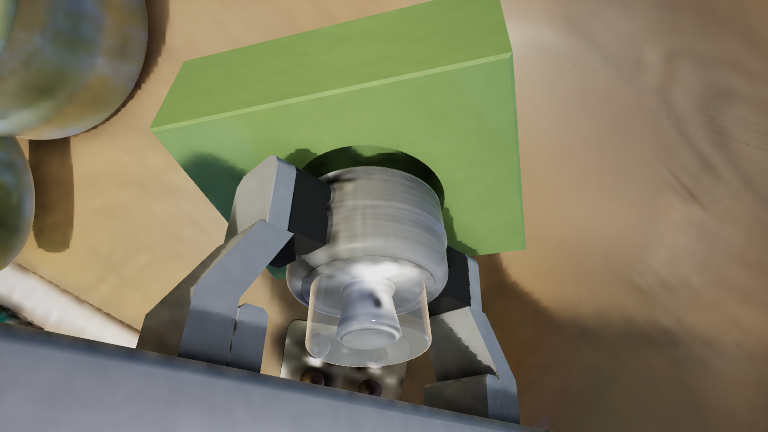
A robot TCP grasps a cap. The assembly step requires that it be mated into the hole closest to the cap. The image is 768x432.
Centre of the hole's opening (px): [368, 201]
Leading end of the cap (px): [366, 212]
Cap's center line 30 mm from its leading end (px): [369, 316]
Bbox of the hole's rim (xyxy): [293, 145, 444, 244]
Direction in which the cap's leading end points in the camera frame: [-0.04, -0.82, 0.58]
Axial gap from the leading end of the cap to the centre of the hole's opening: 4.6 mm
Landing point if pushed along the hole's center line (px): [367, 199]
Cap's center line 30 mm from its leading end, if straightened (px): [359, 313]
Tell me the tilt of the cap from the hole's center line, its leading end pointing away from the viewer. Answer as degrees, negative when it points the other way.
-3
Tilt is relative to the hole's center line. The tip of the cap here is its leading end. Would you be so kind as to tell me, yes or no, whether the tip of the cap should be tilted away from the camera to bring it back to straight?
Yes
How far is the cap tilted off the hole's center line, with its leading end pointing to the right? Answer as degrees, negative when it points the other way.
-5
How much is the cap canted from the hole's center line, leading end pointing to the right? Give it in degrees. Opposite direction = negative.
-5
